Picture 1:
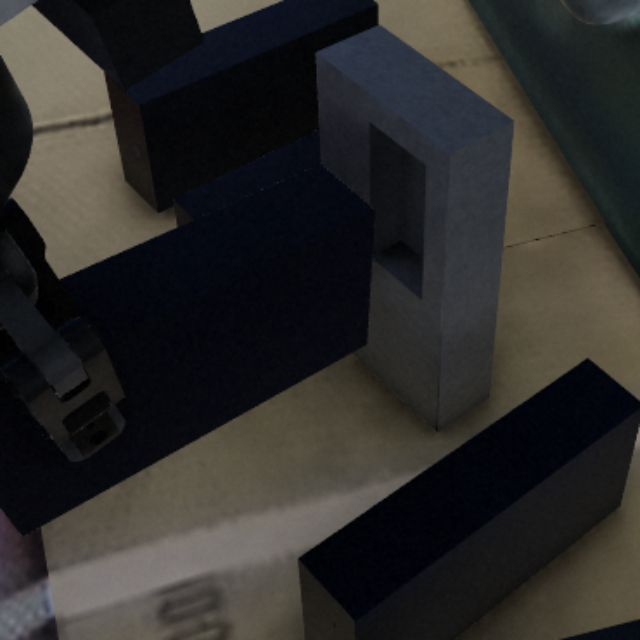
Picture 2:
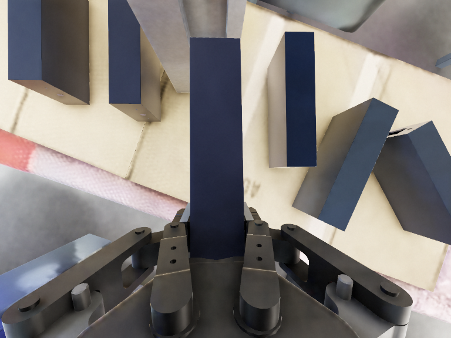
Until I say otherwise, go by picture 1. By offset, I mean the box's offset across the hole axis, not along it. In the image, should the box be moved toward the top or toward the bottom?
Top

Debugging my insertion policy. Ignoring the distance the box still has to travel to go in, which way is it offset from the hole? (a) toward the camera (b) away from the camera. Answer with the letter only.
a

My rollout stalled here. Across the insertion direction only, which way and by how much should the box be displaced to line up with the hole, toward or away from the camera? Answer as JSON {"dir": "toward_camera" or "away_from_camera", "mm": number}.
{"dir": "away_from_camera", "mm": 4.8}

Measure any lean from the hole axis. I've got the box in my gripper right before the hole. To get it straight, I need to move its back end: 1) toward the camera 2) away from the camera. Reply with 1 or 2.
2

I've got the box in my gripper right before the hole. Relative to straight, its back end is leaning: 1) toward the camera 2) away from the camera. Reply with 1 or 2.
1

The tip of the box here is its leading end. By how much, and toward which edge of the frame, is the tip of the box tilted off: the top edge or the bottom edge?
2° toward the bottom edge
